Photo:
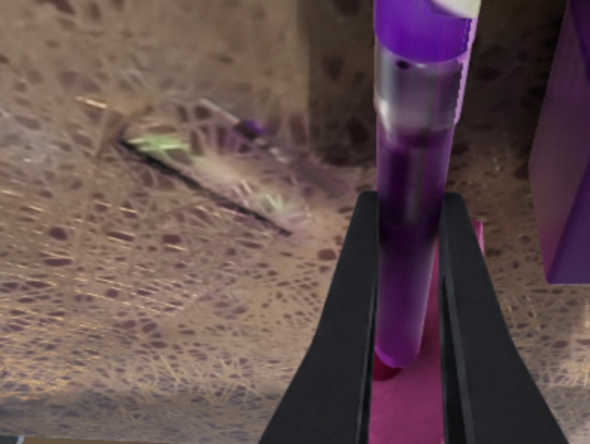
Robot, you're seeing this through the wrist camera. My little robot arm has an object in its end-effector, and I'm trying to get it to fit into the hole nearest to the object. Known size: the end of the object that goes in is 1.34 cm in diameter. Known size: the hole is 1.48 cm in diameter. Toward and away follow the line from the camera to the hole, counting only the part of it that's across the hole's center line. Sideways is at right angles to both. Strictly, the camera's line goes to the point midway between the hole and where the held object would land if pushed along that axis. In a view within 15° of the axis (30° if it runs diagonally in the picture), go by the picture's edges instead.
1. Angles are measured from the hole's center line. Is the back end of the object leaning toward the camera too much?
Yes

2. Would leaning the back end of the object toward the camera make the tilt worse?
Yes

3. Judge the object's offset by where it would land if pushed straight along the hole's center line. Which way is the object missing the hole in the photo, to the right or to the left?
It's missing it to the right.

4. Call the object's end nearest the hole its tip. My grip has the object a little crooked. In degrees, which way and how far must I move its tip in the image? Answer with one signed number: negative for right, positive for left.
-9.3°

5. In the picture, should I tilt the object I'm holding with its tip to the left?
No

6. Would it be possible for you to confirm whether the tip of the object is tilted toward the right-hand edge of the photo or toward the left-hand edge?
It is tilted toward the left-hand edge.
